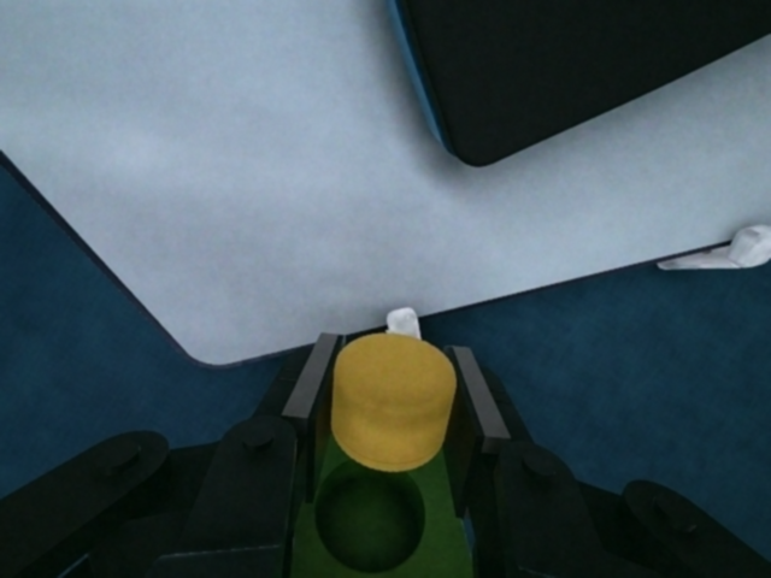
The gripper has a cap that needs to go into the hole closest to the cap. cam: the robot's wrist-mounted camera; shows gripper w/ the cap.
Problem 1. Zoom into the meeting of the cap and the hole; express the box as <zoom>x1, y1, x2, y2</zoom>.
<zoom>240, 268, 550, 578</zoom>
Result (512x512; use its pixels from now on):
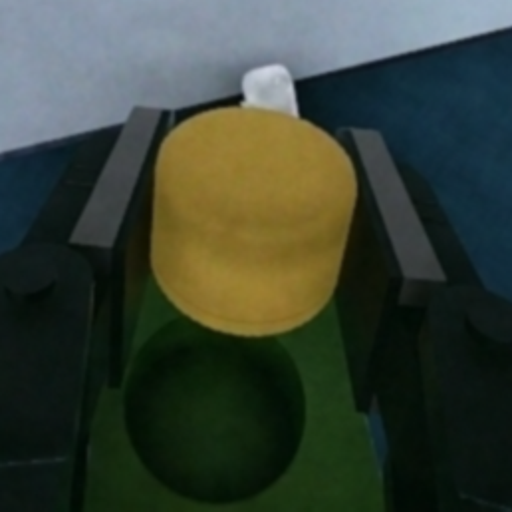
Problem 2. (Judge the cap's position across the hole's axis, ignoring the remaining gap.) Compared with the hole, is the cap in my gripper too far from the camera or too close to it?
It's too far from the camera.
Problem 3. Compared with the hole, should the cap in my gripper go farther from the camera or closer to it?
It should go closer to the camera.
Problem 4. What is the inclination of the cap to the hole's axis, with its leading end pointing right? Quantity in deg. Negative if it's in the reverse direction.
1.7
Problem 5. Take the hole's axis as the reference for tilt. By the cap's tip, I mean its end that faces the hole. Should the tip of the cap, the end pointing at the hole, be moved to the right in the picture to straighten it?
No
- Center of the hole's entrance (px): (216, 392)
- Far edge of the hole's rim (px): (230, 313)
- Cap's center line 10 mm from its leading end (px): (251, 203)
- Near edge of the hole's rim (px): (195, 500)
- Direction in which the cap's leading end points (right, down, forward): [-0.10, 0.90, 0.43]
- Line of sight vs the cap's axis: 43.3 deg
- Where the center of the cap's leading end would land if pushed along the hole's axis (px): (221, 375)
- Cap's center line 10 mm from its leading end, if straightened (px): (253, 203)
